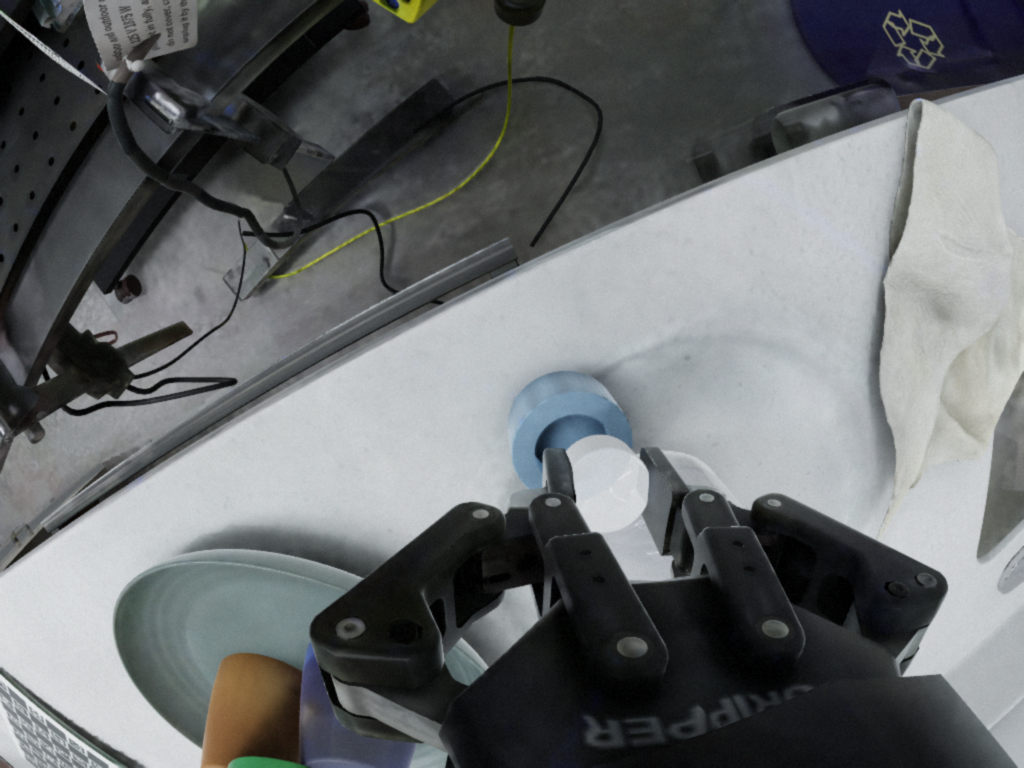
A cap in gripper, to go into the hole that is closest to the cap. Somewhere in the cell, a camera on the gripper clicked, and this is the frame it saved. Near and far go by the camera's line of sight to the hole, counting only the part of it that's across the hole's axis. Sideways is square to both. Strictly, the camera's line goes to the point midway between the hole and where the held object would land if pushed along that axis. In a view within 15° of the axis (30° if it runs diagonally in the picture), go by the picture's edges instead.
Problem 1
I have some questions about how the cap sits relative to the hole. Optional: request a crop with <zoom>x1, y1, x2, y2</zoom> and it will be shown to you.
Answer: <zoom>480, 320, 690, 530</zoom>
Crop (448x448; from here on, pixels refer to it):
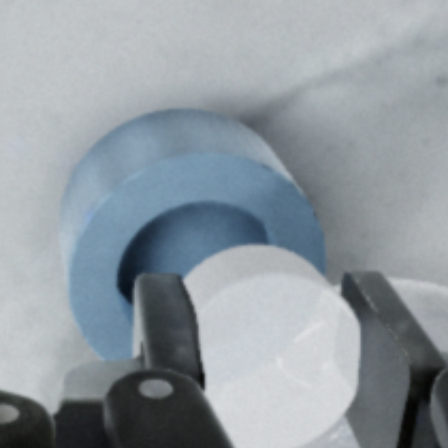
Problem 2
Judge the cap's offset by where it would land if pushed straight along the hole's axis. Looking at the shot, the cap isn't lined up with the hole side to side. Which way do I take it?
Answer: Left
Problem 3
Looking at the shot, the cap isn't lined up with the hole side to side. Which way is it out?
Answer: Right
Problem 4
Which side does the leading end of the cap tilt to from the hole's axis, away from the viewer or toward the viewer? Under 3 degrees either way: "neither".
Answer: Away
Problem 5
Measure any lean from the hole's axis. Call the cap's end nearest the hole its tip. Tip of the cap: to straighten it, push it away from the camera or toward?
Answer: Toward
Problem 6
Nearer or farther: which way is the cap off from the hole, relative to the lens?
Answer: Farther
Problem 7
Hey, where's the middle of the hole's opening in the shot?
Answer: (200, 278)
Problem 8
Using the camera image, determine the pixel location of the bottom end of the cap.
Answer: (251, 330)
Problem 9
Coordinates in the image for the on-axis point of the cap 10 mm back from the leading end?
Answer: (262, 350)
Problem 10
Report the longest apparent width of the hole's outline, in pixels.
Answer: 168
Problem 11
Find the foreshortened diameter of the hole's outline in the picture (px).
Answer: 146
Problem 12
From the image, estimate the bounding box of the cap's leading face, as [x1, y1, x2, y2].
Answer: [163, 244, 338, 412]
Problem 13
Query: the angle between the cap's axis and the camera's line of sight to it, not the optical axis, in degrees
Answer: 20
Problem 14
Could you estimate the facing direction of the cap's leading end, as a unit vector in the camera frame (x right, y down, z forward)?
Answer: [-0.01, -0.13, 0.99]
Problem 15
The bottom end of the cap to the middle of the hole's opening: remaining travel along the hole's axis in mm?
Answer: 18.9 mm
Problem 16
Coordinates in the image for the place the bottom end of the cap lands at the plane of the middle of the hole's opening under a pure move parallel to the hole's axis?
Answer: (228, 279)
